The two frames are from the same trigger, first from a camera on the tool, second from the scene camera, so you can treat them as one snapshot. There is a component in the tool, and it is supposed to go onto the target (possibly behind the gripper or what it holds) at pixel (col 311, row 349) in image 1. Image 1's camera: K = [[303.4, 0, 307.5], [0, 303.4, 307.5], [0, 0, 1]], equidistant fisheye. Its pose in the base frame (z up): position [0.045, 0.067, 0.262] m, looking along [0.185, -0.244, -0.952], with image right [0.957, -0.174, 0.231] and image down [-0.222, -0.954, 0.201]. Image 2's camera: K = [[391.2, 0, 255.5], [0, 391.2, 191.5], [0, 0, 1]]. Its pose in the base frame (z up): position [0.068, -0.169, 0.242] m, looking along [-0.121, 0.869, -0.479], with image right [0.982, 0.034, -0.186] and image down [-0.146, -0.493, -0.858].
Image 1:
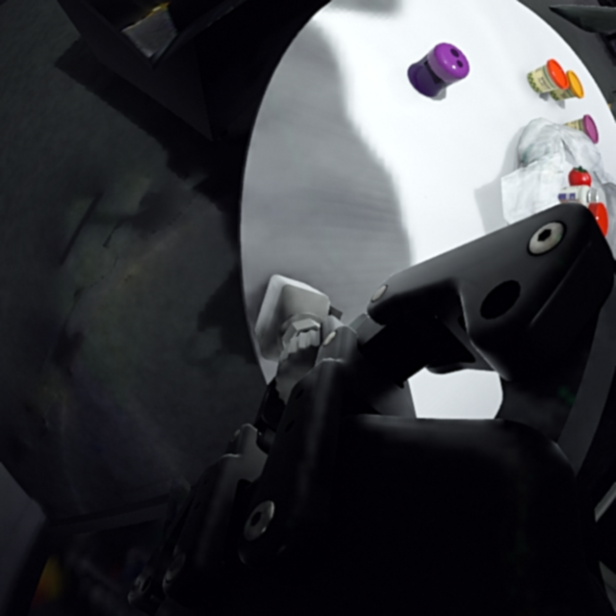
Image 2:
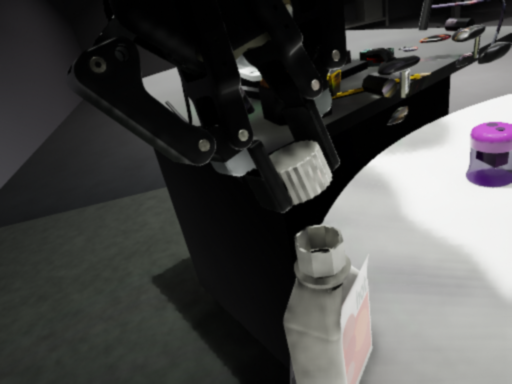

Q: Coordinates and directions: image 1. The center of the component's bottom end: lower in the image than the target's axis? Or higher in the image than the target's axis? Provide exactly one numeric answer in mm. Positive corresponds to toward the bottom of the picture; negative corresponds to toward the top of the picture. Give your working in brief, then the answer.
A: Leading end at (316, 365), target at (311, 349)
Gap along the axis ≈ 30.8 mm
Pushed straight on, it lands at (301, 343)
Its miss has a component of 6.9 px toward the top of the picture
Scale that way ≈ 1.75 px/mm
Offset = 6.9 / 1.75 = 3.9 mm
So: -3.9
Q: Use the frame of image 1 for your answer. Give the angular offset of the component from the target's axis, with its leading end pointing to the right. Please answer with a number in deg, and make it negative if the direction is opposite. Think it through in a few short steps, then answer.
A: Leading end at (316, 365)
10 mm back along its center line: (316, 374)
If it were straight, that would be at (322, 374)
The difference has a component of 6.1 px to the left
At about 2.36 px/mm, that's 6.1 / 2.36 = 2.6 mm
Its rear end leans asin(2.6 / 10) = 15° that way, so its leading end points to the right
So: 15
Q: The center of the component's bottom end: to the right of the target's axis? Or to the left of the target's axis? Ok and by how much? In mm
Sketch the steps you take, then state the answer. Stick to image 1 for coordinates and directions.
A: Leading end at (316, 365), target at (311, 349)
Gap along the axis ≈ 30.8 mm
Pushed straight on, it lands at (301, 343)
Its miss has a component of 9.8 px to the left
Scale that way ≈ 1.81 px/mm
Offset = 9.8 / 1.81 = 5.4 mm
So: 5.4 mm left
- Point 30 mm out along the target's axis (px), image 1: (327, 371)
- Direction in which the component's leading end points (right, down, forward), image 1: [0.03, -0.21, 0.98]
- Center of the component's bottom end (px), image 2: (302, 186)
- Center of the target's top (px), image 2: (318, 238)
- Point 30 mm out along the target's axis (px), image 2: (312, 191)
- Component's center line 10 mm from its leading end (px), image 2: (294, 170)
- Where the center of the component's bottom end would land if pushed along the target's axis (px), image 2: (309, 234)
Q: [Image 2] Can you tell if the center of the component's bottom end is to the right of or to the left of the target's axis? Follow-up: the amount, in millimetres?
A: 4.6 mm left
